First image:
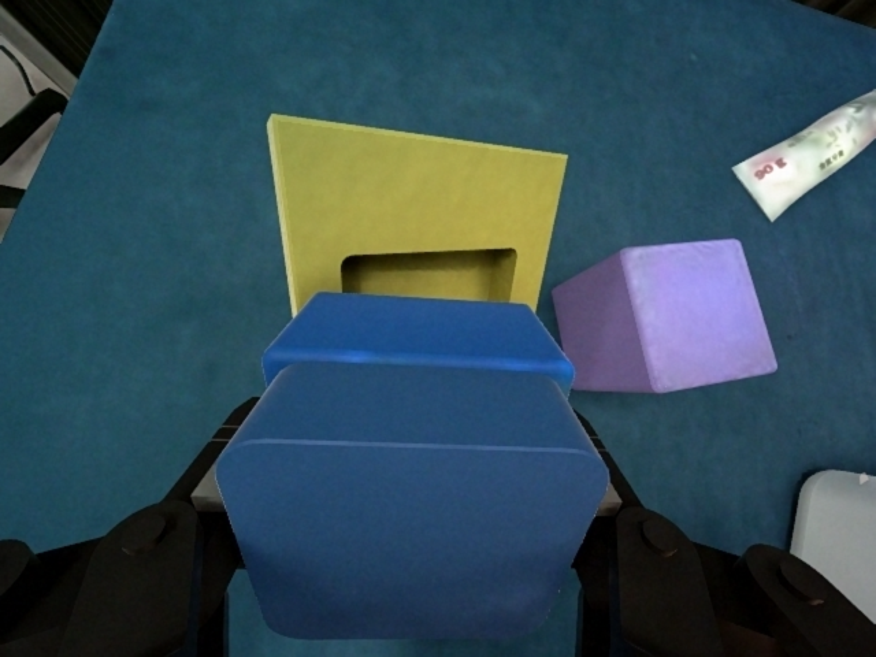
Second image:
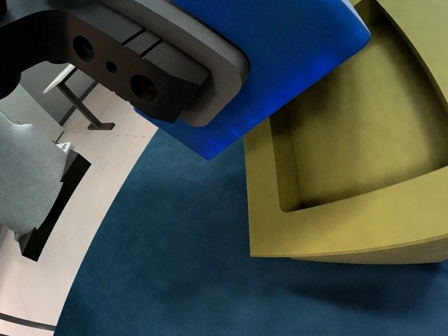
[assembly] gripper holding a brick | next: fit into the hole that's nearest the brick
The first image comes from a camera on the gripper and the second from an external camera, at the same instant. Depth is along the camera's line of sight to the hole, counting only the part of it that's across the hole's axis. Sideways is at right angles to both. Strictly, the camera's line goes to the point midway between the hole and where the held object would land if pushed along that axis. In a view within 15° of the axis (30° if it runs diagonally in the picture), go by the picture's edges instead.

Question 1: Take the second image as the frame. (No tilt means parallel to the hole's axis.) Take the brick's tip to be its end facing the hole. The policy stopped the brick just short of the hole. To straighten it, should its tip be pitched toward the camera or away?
Its tip should be pitched away from the camera.
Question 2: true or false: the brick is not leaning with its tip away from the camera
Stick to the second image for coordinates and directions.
true
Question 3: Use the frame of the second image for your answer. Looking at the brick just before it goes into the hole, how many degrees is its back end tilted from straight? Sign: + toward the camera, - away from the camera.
-24°
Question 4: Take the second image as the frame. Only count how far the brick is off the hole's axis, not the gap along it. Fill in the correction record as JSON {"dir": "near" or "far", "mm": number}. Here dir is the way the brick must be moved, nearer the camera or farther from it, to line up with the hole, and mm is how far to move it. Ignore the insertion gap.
{"dir": "near", "mm": 15.5}
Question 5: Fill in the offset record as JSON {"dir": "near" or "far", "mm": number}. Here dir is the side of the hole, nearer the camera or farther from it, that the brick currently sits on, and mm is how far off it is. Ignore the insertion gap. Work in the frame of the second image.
{"dir": "far", "mm": 15.5}
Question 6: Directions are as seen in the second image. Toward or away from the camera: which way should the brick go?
Toward the camera
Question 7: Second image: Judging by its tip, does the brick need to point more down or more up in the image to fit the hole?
up
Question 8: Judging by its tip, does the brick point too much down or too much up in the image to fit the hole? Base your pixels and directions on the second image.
down
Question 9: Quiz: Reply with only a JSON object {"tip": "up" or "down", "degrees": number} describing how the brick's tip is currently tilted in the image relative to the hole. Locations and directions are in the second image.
{"tip": "down", "degrees": 11}
